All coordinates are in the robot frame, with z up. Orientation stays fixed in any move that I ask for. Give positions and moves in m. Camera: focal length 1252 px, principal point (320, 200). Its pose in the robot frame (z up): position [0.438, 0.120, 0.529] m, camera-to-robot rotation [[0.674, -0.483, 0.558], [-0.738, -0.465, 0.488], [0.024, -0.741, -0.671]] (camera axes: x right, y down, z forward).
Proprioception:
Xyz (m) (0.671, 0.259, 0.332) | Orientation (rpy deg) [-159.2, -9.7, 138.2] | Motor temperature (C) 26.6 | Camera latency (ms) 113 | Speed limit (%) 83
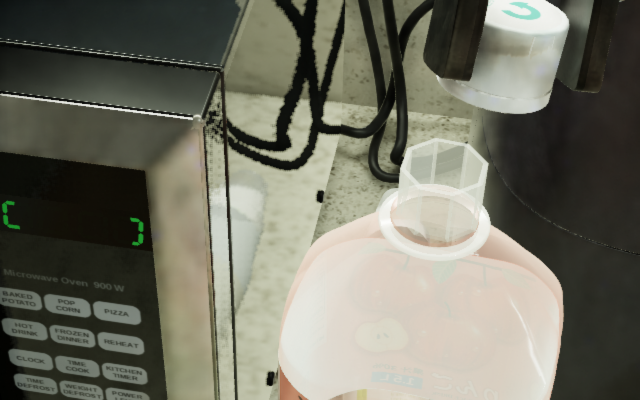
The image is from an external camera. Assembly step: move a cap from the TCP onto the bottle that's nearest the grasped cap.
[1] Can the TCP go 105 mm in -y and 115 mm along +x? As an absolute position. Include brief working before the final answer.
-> Now at (0.671, 0.259, 0.332)
Move by (0.115, -0.105, 0.000)
x: 0.671 + 0.115 = 0.786
y: 0.259 - 0.105 = 0.154
z: 0.332 + 0.000 = 0.332
Answer: (0.786, 0.154, 0.332)
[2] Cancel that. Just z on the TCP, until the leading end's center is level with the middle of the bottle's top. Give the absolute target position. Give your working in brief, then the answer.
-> Now at (0.671, 0.259, 0.332)
Move by (0.000, 0.000, -0.026)
x: 0.671 + 0.000 = 0.671
y: 0.259 + 0.000 = 0.259
z: 0.332 - 0.026 = 0.306
Answer: (0.671, 0.259, 0.306)
